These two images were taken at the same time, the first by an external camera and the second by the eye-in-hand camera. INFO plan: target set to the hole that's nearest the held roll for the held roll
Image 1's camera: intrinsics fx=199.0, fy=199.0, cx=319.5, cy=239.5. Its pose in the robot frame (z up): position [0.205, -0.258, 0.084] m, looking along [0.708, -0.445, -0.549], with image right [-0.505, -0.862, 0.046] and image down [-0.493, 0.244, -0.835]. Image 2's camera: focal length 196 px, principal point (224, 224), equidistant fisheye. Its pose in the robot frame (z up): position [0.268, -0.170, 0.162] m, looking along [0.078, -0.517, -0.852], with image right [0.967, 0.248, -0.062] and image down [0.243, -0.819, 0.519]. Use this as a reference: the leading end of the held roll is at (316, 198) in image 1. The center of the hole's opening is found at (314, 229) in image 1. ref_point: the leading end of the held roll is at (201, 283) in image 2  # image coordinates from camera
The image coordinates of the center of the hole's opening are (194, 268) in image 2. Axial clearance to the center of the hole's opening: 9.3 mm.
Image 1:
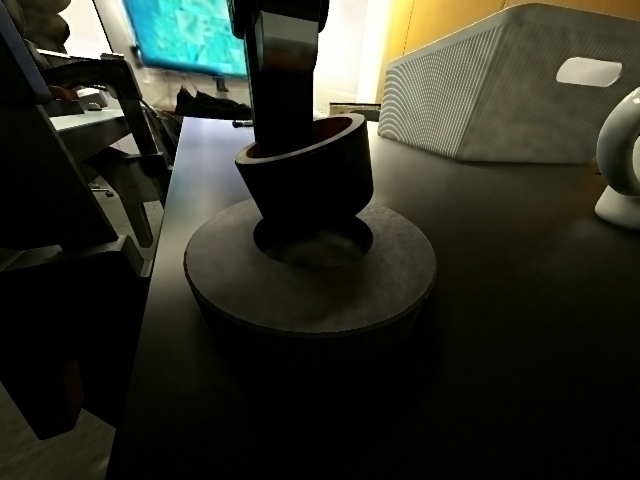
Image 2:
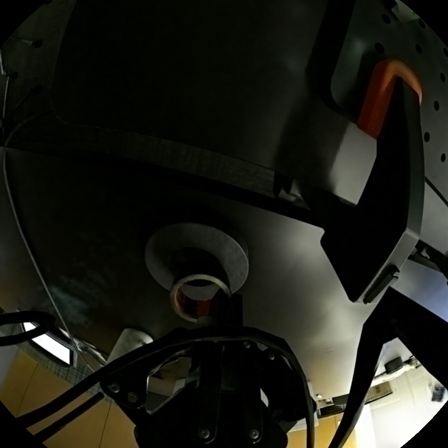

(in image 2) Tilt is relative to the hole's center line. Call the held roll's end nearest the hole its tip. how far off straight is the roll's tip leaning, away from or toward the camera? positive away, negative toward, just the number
+18.7°

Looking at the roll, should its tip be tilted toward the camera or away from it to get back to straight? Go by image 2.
toward

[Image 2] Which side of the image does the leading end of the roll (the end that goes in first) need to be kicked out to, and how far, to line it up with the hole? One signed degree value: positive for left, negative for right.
-3.3°

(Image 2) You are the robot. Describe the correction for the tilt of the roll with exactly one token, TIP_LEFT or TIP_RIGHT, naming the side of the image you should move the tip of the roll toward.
TIP_RIGHT

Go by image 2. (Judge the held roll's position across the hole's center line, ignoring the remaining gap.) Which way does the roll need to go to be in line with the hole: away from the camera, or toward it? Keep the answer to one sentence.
It needs to go toward the camera.

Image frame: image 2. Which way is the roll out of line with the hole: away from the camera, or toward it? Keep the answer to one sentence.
It is out of line away from the camera.
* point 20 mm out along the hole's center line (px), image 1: (315, 181)
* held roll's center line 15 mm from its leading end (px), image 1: (306, 164)
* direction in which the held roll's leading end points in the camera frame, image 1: [0.26, 0.74, 0.62]
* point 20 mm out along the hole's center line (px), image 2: (190, 286)
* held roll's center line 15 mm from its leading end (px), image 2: (200, 292)
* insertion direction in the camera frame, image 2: [0.06, -0.52, 0.85]
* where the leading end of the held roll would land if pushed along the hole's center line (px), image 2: (202, 275)
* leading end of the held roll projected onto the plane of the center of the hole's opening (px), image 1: (316, 218)
